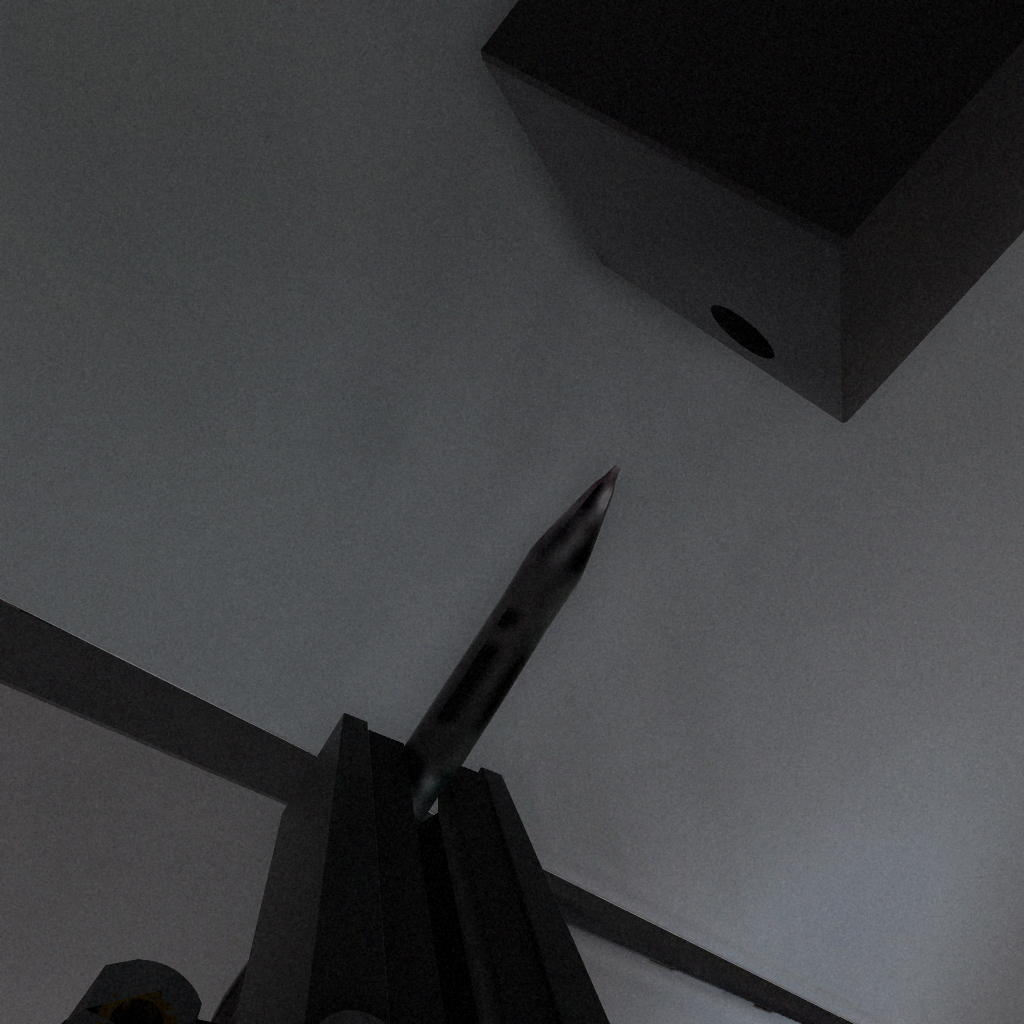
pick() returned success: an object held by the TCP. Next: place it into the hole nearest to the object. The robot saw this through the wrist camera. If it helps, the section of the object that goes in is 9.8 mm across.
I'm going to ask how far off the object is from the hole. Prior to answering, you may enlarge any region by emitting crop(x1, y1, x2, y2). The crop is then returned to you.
crop(430, 260, 830, 660)
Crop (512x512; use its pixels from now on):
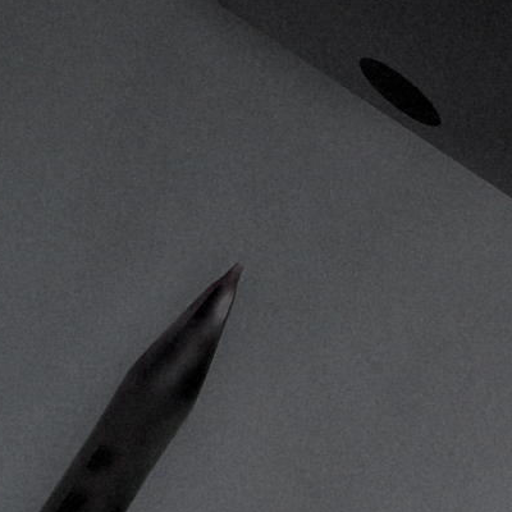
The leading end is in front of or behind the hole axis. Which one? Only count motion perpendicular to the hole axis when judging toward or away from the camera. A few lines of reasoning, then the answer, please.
Leading end at (240, 263), hole at (399, 92)
Gap along the axis ≈ 28.0 mm
Pushed straight in, it lands at (390, 93)
Its miss has a component of 6.8 px away from the viewer
Scale that way ≈ 2.25 px/mm
Offset = 6.8 / 2.25 = 3.0 mm
So: Behind
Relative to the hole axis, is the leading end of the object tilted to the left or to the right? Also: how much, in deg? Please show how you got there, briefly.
Leading end at (240, 263)
30 mm back along its center line: (117, 454)
If it were straight, that would be at (90, 434)
The difference has a component of 33.5 px to the right
At about 7.53 px/mm, that's 33.5 / 7.53 = 4.4 mm
Its back end leans asin(4.4 / 30) = 8° that way, so its leading end points to the left
So: 8° left
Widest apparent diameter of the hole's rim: 103 px
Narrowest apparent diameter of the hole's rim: 29 px
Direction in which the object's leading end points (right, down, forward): [0.53, -0.84, -0.12]
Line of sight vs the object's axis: 89°
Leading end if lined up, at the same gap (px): (245, 267)
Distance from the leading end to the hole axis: 3.1 mm
